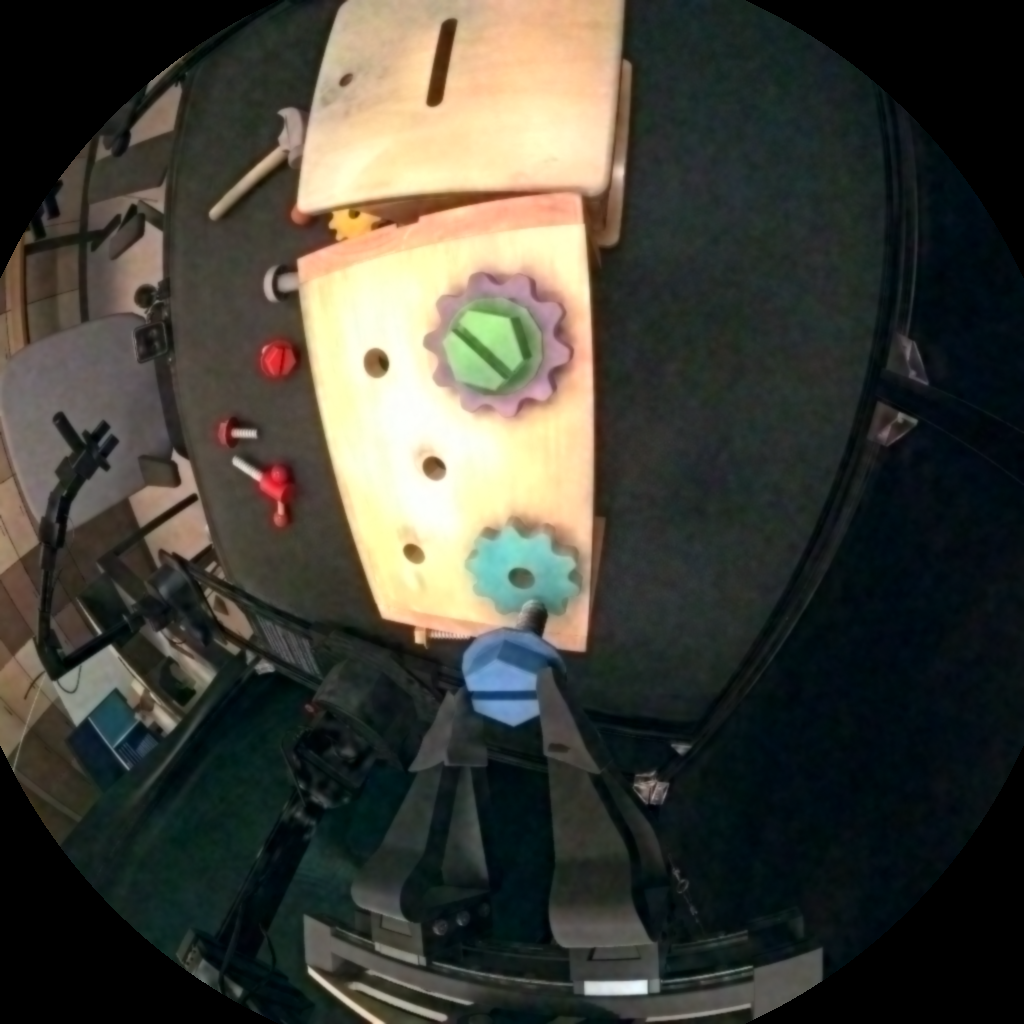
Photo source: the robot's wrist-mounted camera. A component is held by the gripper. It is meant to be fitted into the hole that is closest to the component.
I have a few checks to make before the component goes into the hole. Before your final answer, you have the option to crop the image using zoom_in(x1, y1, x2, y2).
zoom_in(440, 540, 630, 730)
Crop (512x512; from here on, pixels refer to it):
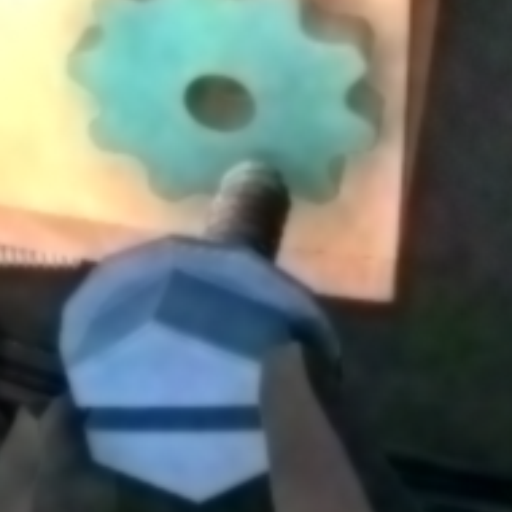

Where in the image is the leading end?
x=254, y=188

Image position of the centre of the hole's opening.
x=219, y=104

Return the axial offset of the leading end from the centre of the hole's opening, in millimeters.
9 mm

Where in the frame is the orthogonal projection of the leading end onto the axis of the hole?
x=205, y=139

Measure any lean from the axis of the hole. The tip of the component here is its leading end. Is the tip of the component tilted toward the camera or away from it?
away

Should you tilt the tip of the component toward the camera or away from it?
toward

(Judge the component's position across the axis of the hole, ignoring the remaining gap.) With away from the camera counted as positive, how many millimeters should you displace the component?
-7 mm

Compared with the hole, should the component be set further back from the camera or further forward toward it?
Further forward
